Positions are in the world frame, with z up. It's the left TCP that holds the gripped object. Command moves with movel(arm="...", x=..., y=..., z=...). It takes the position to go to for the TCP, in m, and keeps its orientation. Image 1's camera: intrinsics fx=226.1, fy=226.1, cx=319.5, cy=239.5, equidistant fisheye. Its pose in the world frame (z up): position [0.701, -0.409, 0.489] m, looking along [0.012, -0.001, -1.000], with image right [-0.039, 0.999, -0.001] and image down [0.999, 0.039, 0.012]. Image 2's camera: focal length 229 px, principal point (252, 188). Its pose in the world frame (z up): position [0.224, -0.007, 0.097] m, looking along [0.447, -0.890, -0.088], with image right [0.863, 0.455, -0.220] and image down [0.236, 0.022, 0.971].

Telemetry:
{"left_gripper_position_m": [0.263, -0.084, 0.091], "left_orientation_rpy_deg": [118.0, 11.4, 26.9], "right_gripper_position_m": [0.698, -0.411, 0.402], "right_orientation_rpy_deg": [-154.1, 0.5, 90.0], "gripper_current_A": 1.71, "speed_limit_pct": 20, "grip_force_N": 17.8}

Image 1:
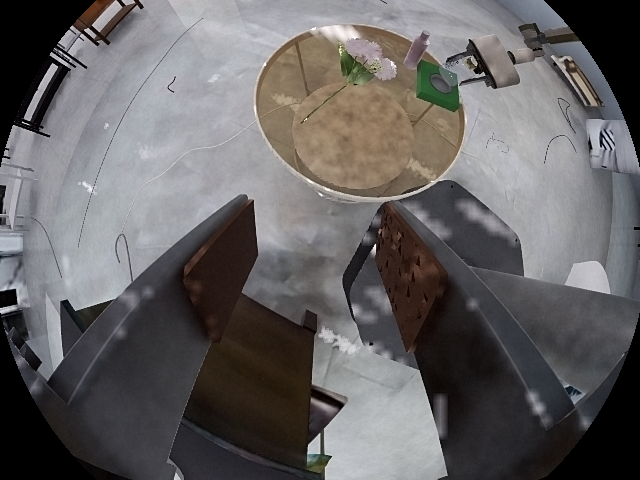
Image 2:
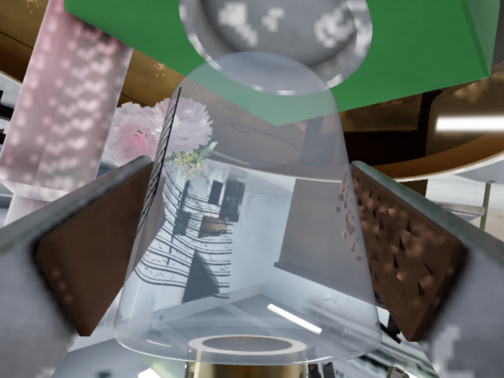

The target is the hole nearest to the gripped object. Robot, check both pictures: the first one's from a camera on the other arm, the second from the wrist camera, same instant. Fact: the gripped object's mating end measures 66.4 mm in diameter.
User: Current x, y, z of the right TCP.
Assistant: [0.698, -0.411, 0.402]
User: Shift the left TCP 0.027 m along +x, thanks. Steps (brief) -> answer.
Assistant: Now at [0.263, -0.084, 0.091]
Move by [0.027, 0.000, 0.000]
x: 0.263 + 0.027 = 0.290
y: -0.084 + 0.000 = -0.084
z: 0.091 + 0.000 = 0.091
=> movel(arm="left", x=0.290, y=-0.084, z=0.091)
